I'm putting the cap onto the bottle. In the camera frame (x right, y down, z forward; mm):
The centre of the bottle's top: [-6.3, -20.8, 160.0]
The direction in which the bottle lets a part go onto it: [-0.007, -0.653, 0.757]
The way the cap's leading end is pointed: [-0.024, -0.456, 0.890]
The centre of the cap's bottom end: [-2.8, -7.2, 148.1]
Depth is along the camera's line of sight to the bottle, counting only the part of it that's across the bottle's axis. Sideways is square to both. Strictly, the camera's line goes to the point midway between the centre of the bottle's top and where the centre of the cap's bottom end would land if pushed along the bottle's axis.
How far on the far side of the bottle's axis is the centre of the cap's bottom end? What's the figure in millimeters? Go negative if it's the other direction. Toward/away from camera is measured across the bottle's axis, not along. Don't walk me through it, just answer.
+2

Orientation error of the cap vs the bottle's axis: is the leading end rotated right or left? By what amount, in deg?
0°

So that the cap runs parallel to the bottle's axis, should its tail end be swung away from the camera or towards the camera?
Away

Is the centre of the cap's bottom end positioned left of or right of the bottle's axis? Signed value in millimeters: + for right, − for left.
+4
